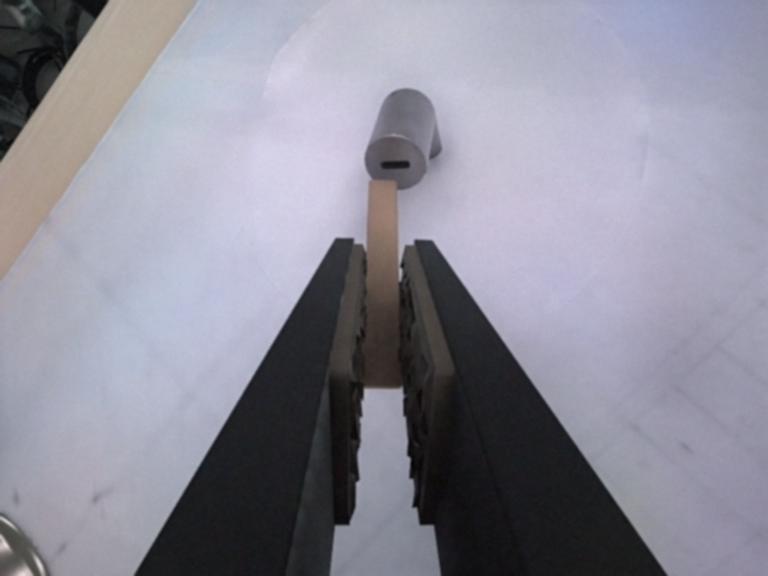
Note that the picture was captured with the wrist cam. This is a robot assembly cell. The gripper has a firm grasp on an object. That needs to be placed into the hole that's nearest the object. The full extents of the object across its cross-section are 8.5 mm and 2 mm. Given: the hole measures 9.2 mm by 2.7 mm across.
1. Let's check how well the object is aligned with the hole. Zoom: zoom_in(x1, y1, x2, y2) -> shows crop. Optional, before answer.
zoom_in(300, 130, 430, 260)
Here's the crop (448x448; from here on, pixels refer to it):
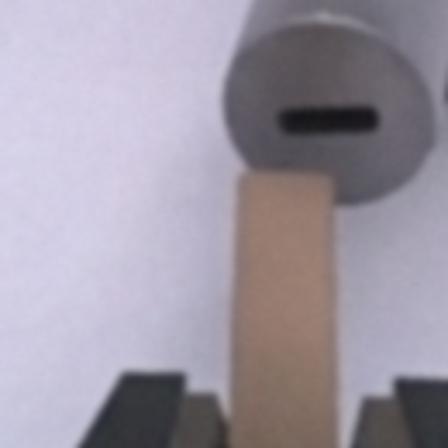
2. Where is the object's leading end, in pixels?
x=285, y=177
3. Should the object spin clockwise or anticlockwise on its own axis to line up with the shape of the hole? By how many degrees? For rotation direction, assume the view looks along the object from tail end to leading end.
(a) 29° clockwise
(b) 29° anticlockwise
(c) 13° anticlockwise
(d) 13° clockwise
c
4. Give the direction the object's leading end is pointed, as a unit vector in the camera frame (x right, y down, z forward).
[0.00, -0.83, 0.55]
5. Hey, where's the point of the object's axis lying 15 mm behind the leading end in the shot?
x=284, y=301
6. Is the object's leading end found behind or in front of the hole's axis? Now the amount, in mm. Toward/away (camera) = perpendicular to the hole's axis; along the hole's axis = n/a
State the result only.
Behind, 3.9 mm
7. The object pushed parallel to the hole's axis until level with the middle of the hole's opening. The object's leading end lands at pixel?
x=292, y=149
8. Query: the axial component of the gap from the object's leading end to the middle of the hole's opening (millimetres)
4.0 mm
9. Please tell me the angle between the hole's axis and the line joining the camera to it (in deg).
37°
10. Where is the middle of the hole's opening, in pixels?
x=327, y=120
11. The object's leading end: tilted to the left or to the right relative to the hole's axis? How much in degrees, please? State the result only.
Left, 10°
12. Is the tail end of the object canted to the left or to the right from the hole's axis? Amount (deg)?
Right, 10°
